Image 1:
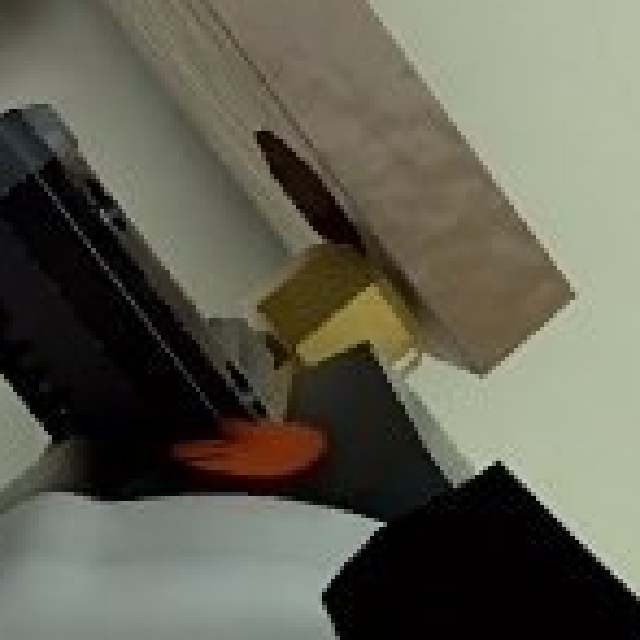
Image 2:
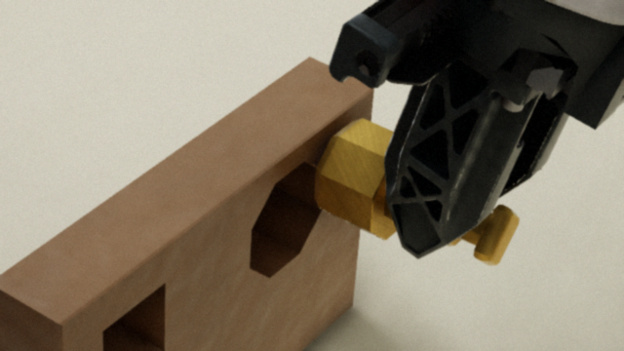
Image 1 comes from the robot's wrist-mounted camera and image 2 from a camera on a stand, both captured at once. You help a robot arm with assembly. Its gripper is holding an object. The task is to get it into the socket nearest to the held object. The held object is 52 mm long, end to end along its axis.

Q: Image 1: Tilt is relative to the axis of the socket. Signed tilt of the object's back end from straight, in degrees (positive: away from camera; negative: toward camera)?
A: -2°

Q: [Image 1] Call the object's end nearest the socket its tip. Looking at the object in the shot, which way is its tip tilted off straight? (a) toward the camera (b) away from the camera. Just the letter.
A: b

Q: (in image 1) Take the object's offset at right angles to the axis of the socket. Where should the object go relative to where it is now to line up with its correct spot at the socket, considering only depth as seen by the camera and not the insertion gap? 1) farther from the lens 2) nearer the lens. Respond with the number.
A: 1

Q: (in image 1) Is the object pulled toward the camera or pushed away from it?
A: pulled

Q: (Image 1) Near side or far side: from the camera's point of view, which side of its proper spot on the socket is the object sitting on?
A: Near side

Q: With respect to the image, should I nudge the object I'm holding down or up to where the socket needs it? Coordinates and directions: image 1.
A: up

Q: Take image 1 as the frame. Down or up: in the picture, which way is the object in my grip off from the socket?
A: down

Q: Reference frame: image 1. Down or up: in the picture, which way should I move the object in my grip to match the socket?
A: up
